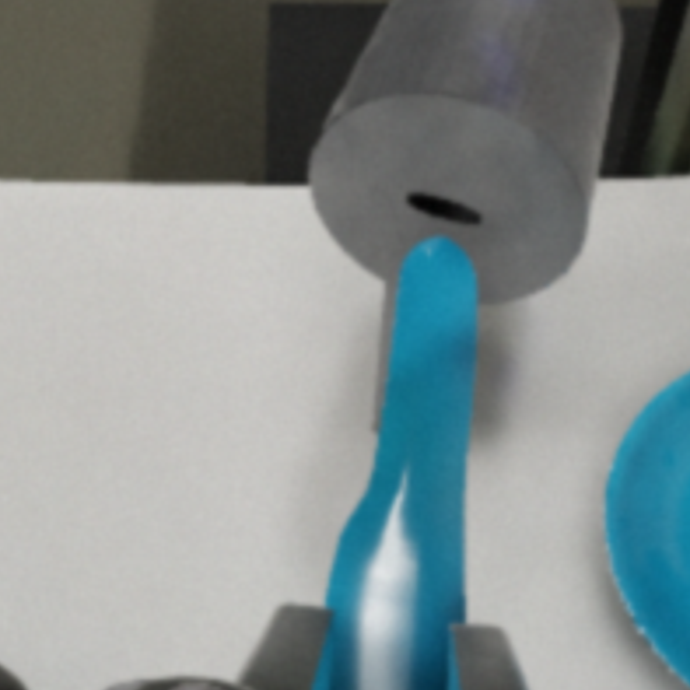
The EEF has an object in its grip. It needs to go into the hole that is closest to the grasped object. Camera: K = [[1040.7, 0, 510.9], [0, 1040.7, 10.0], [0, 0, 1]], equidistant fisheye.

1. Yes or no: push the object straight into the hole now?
No. Swing the object's tail end 9° left, pivoting on its leading end. Shift the object 1.3 mm left and 4.2 mm farther from the camera. Then guide it straight in.
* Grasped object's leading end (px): (441, 241)
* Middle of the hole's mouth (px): (444, 209)
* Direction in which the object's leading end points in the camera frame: [0.02, -0.54, 0.84]
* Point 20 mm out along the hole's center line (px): (413, 295)
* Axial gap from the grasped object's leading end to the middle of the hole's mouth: 11.2 mm
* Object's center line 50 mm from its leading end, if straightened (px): (349, 512)
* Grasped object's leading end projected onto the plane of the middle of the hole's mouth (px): (457, 194)
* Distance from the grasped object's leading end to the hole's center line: 4.5 mm
